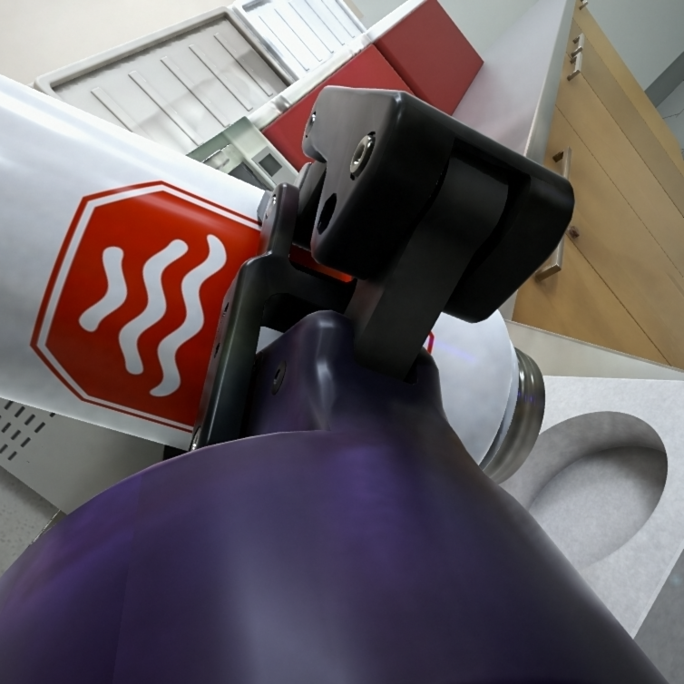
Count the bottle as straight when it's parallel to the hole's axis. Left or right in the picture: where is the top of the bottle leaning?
Left
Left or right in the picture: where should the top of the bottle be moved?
Right
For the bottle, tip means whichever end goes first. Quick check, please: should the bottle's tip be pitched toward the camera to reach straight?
Yes
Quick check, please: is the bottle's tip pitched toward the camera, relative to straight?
No
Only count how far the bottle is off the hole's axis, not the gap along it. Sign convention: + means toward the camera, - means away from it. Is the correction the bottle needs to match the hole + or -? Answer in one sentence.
The correction is +.
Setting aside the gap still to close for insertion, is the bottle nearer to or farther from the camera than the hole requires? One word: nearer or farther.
farther
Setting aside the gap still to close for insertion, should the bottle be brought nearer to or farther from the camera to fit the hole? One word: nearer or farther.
nearer
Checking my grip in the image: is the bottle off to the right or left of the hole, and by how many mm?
Left, 2.6 mm
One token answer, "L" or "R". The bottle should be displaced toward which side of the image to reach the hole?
R
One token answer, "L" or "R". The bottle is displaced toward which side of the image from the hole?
L
